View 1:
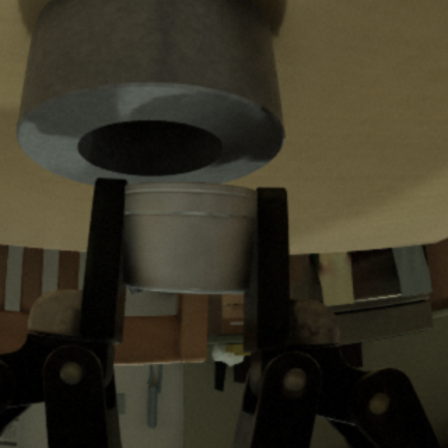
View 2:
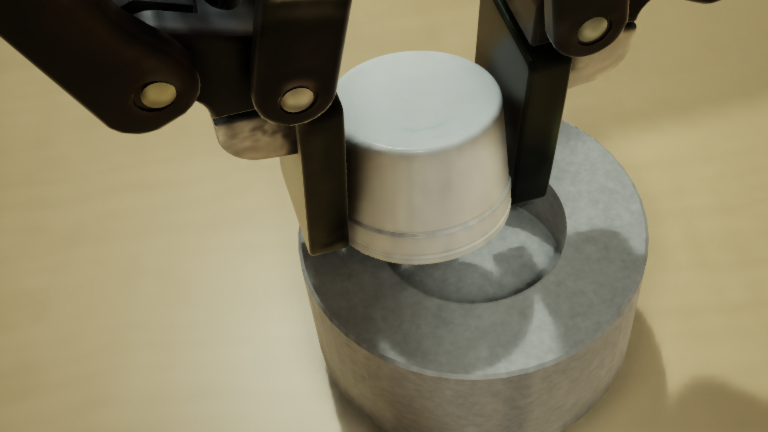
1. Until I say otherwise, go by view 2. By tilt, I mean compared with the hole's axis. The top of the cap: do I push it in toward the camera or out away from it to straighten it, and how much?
In toward the camera, 10 degrees
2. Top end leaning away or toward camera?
away
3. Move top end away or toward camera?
toward
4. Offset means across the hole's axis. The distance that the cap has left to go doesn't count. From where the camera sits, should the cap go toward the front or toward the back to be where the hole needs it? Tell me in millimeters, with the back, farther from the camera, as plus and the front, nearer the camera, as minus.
+3 mm
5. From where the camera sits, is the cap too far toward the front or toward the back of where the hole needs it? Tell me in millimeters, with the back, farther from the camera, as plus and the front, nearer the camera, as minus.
-3 mm
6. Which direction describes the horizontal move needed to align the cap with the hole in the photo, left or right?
Right
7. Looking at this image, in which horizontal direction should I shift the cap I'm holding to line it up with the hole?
To the right.
